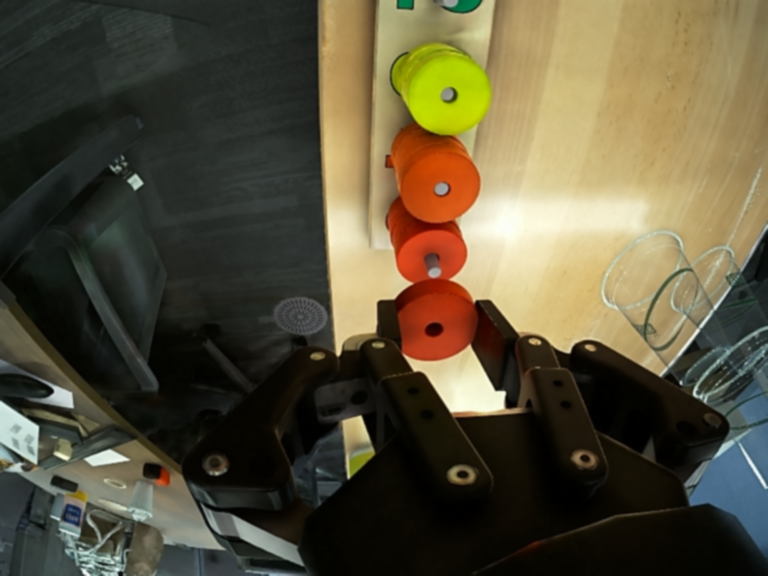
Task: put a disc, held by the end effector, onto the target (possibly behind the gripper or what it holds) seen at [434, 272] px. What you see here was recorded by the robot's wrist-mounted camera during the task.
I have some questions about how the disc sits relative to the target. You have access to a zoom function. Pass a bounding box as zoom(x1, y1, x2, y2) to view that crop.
zoom(370, 250, 490, 370)
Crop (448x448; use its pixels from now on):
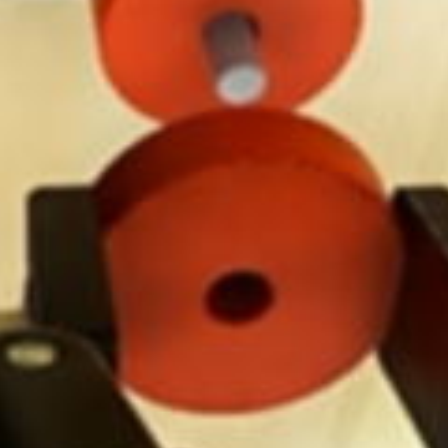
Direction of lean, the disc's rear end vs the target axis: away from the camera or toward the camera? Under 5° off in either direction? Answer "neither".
Toward
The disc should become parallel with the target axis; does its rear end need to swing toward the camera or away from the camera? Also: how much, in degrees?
Away, 9.7°
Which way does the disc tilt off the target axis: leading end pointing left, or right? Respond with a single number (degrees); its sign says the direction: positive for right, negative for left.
0.0
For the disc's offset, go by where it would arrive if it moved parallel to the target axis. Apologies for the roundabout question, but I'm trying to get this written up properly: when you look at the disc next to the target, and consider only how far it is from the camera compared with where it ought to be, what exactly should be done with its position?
Move it farther from the camera
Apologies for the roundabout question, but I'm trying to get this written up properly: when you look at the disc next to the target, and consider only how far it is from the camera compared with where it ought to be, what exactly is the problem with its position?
It's too close to the camera
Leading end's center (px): [231, 240]
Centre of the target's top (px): [242, 85]
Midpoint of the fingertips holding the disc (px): [234, 262]
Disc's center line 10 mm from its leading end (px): [245, 296]
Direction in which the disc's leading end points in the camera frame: [-0.05, -0.56, 0.83]
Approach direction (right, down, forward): [-0.10, -0.69, 0.72]
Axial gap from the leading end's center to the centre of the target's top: 29.8 mm
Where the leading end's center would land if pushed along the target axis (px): [188, 70]
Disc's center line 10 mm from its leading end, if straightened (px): [248, 306]
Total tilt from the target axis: 9.7°
